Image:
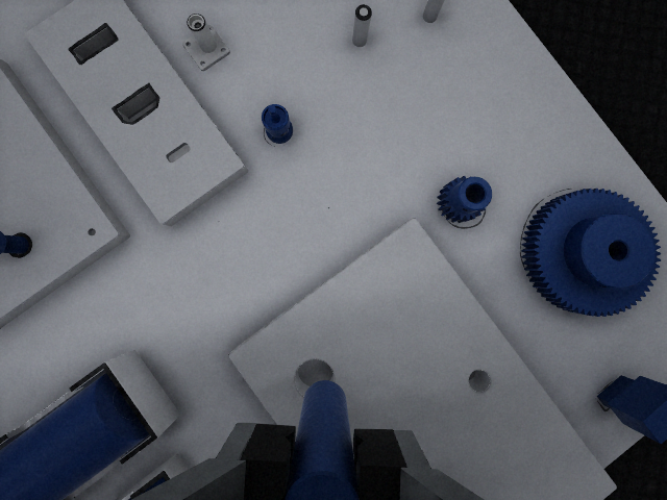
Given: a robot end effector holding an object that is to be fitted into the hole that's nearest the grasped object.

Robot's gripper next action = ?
Shift the object 0.0046 m to the left and 0.0017 m away from the viewer. Then slide it straight in.
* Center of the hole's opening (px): [314, 379]
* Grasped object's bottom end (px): [324, 401]
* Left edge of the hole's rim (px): [294, 378]
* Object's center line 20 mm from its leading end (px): [324, 432]
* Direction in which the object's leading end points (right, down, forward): [-0.01, 0.05, 1.00]
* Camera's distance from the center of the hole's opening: 14.6 cm
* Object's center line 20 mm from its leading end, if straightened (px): [324, 431]
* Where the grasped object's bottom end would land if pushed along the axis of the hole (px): [325, 376]
